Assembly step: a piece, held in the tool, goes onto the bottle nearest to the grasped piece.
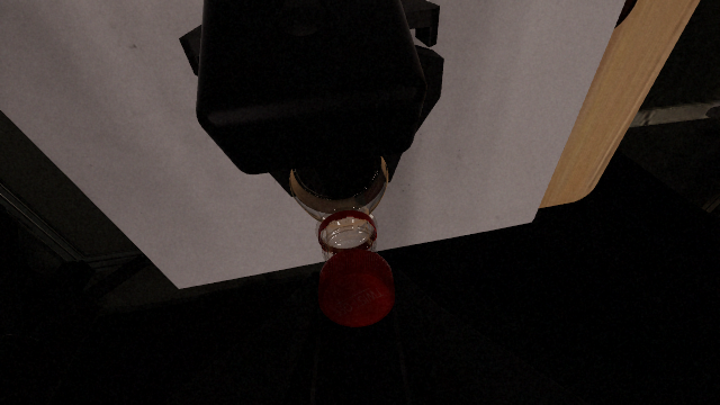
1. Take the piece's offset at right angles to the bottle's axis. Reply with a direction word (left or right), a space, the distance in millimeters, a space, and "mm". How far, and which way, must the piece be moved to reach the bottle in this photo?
left 0.9 mm

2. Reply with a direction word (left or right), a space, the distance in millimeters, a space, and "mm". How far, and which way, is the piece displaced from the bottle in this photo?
right 0.9 mm

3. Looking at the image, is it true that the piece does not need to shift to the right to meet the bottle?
Yes

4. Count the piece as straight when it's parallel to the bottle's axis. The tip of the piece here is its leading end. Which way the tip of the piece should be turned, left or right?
It should be turned to the left.

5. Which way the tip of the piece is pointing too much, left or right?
It points too much to the right.

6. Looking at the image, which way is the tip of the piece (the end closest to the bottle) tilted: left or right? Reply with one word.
right

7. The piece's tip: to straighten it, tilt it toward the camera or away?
Toward, by 16.7°.

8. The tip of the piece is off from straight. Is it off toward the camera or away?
away

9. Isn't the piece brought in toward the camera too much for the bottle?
Yes

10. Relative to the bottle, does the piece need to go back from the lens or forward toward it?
Back from the lens, 8.8 mm.

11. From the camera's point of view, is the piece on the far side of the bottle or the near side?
The near side
